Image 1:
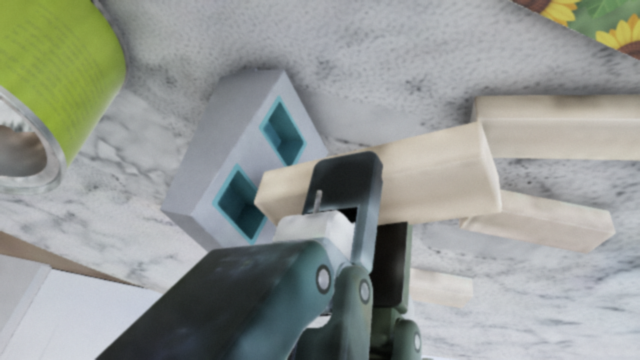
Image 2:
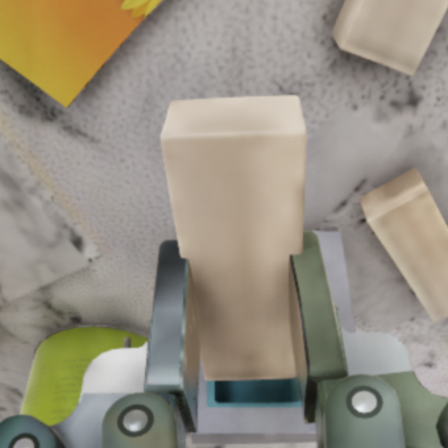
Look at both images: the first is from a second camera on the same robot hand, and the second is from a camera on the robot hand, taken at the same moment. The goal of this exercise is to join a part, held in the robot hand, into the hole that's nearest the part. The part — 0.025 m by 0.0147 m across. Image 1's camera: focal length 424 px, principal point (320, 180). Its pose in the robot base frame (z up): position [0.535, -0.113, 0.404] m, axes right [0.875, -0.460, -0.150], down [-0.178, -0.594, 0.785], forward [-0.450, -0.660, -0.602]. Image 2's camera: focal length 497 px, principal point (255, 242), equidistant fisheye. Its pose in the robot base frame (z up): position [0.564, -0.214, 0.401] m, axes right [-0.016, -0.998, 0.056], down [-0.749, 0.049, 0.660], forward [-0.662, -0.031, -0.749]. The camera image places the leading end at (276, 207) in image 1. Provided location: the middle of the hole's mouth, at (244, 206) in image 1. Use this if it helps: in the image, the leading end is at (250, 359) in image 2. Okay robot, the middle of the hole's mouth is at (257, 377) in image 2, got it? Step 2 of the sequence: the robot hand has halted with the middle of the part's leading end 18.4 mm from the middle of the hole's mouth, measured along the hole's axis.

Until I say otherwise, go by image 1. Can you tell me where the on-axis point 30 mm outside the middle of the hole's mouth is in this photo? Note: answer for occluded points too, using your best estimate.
(307, 216)

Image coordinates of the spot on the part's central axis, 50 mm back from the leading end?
(406, 183)

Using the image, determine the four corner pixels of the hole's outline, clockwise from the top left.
(238, 169), (269, 208), (251, 240), (216, 204)

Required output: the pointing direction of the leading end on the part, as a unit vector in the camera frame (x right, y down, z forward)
[-0.87, 0.18, 0.47]

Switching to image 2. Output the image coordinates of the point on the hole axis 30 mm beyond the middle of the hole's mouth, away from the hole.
(269, 342)

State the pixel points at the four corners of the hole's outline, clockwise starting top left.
(214, 353), (296, 353), (300, 402), (214, 402)

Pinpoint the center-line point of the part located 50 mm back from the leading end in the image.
(240, 222)

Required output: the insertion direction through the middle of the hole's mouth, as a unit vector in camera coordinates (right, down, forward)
[-0.11, 0.55, 0.83]

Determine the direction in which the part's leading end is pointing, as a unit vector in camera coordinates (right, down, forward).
[0.03, 0.74, 0.67]

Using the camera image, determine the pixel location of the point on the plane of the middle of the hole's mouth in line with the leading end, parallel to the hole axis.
(244, 379)

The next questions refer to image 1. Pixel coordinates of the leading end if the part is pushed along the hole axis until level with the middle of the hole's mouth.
(239, 201)

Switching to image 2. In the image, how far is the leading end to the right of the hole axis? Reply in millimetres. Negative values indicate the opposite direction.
-3.7

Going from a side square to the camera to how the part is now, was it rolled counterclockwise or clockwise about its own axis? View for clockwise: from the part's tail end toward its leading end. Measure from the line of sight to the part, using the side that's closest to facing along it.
clockwise

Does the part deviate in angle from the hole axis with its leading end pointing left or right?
right

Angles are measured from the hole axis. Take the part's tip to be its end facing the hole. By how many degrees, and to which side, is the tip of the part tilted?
11° to the right

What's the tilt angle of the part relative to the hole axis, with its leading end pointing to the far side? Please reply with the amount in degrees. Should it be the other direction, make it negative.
-12

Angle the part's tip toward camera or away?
away

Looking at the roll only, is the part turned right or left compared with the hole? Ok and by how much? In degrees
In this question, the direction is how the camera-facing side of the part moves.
left, 2 deg

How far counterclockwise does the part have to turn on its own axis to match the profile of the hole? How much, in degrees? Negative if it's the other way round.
2

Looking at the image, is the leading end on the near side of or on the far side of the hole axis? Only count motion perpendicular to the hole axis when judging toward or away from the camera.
near side

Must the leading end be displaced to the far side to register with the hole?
yes

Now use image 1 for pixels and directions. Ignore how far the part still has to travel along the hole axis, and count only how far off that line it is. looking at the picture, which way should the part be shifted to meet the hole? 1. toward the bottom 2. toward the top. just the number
1

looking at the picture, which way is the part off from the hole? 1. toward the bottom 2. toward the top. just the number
2
